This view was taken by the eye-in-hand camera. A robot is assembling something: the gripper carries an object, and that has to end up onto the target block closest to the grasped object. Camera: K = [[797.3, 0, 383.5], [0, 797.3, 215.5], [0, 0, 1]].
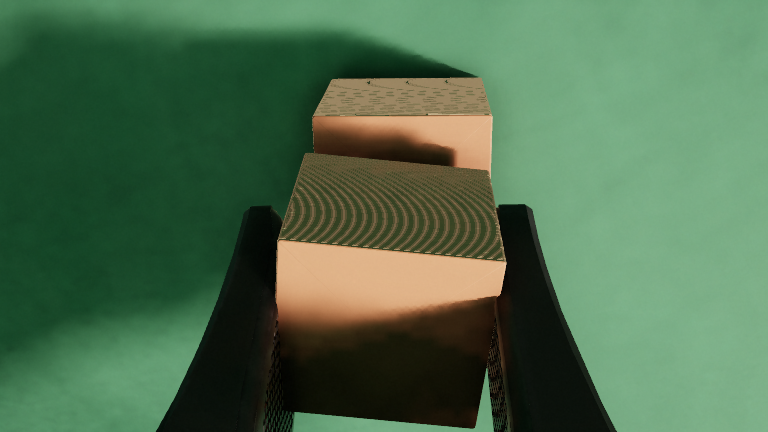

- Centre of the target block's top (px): (402, 197)
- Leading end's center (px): (389, 238)
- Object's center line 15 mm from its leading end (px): (385, 285)
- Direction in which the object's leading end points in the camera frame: [0.04, -0.47, 0.88]
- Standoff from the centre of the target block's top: 5 mm
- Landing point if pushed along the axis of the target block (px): (390, 227)
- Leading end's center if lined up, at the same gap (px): (401, 206)
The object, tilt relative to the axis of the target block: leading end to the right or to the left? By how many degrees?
1 degree left
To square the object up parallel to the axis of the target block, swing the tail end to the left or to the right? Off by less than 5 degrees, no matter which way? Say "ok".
ok
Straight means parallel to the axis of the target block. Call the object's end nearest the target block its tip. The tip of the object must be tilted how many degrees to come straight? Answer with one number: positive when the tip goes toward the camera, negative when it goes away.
-6°
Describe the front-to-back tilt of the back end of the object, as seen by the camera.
Leaning away from the camera
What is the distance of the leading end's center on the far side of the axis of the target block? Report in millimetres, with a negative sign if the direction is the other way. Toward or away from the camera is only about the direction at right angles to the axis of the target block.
6
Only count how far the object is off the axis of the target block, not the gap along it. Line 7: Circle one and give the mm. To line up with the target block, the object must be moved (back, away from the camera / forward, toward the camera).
Forward, toward the camera, 6 mm
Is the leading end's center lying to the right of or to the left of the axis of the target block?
Left
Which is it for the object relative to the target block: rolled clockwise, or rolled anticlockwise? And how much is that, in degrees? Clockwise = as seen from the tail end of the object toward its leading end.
7 degrees clockwise
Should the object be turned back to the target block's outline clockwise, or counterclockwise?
counterclockwise
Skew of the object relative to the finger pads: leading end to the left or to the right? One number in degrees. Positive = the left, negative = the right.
0
